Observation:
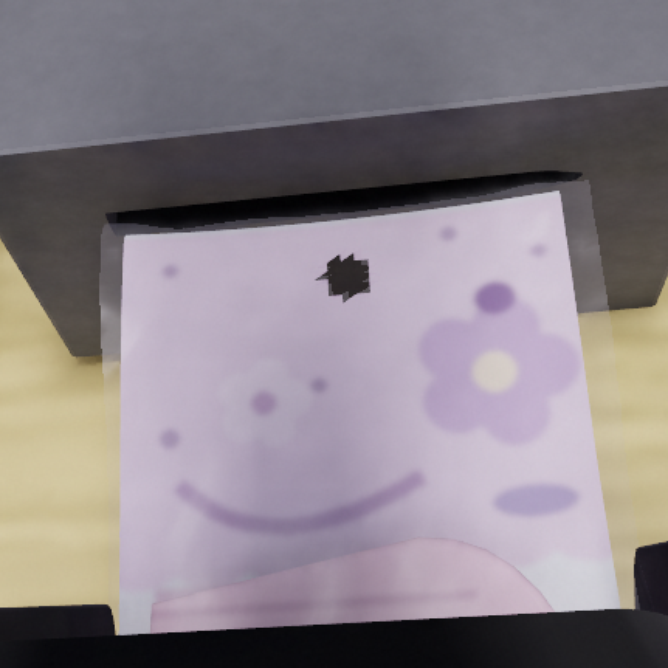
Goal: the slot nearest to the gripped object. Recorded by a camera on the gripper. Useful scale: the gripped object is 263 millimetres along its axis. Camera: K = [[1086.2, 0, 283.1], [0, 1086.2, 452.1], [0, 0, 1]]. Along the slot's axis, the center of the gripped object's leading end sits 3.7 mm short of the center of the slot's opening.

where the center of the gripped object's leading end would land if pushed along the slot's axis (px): [340, 181]
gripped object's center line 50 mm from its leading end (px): [371, 566]
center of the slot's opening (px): [341, 203]
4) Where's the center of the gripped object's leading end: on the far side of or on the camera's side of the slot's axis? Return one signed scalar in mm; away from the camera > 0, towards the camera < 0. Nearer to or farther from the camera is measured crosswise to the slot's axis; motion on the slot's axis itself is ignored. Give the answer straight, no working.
-4.8
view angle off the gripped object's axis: 55.5°
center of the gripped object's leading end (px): [341, 204]
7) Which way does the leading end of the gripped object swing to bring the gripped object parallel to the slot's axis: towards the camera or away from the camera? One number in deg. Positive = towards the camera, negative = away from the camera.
-1.1
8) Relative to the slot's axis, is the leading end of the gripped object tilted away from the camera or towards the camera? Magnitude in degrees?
towards, 1.1°
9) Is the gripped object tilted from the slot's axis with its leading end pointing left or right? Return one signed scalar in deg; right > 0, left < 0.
-0.4
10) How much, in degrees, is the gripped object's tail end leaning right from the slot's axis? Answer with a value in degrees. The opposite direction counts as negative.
0.4
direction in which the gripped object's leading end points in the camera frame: [-0.05, -0.93, 0.37]
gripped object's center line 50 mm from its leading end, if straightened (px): [368, 564]
